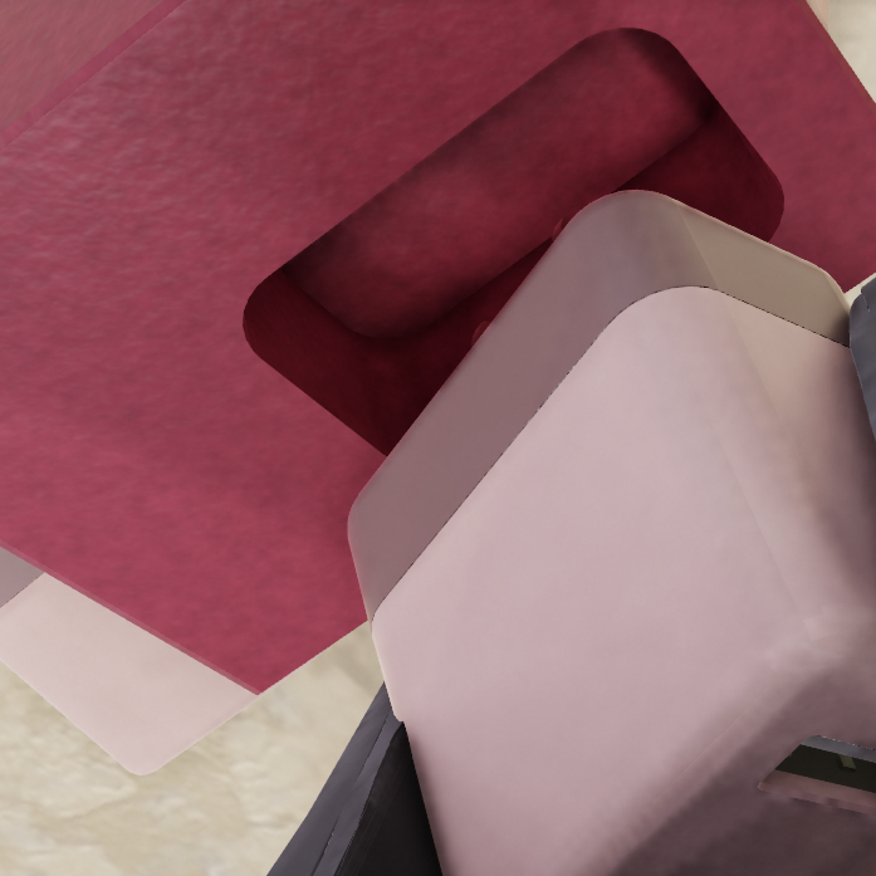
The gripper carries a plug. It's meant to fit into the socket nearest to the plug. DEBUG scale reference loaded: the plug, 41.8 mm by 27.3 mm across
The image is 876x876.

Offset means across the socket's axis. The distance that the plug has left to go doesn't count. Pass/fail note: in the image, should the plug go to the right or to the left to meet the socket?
To the left
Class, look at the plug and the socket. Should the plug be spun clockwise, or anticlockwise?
clockwise
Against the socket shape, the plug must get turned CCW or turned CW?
CW
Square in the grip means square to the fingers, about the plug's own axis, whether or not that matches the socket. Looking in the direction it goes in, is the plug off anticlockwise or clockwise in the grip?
anticlockwise
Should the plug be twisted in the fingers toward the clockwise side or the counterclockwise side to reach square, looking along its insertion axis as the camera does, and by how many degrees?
the clockwise side, 14.9 degrees
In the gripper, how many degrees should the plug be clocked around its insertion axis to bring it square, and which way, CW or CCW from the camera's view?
14.9° CW
